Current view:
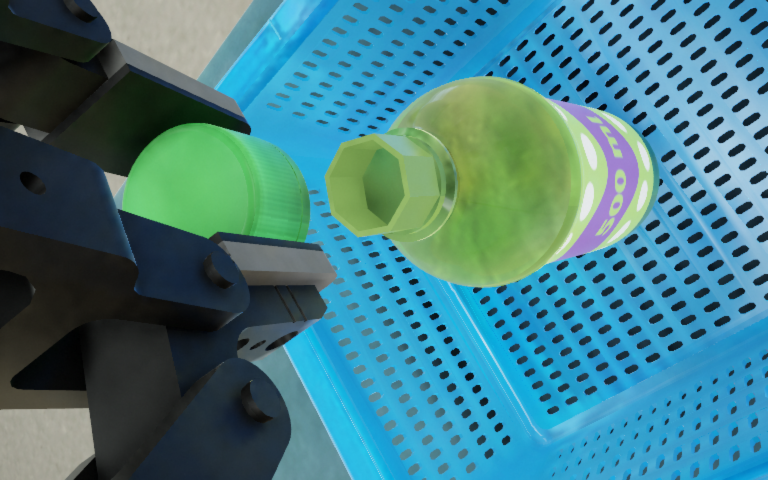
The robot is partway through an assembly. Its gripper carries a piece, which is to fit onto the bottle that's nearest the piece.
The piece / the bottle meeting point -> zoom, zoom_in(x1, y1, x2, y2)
zoom_in(60, 10, 500, 450)
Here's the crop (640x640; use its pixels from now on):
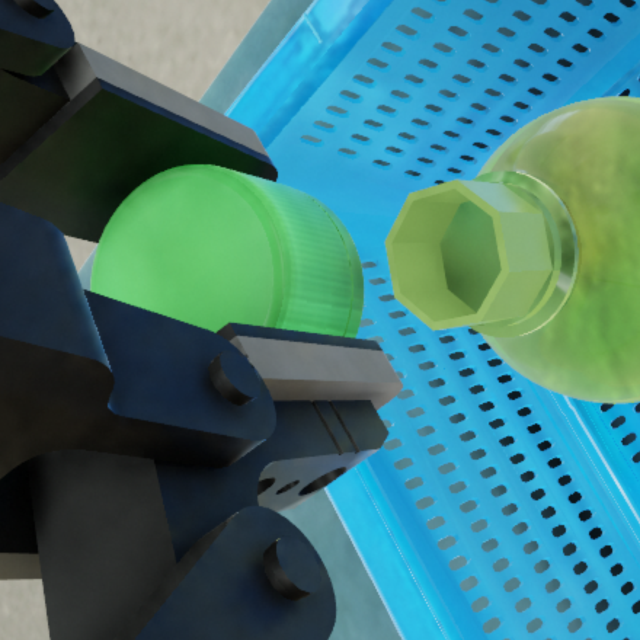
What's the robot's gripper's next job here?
Tilt the piece's tail end 8 degrees toward the bottom of the picture and 13 degrees further from the camera, pivoting on its leading end. Move the piece 5 mm toward the top of the picture and 6 mm nearer to the camera. Then slide it straight on.
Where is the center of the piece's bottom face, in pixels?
(265, 296)
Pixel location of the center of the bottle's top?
(444, 256)
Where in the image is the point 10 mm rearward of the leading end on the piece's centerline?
(222, 289)
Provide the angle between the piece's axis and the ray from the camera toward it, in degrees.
33 degrees
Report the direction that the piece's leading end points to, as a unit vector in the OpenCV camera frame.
[0.35, 0.06, 0.93]
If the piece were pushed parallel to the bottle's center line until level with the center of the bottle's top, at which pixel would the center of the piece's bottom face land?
(418, 286)
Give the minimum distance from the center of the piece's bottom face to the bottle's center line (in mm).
7 mm
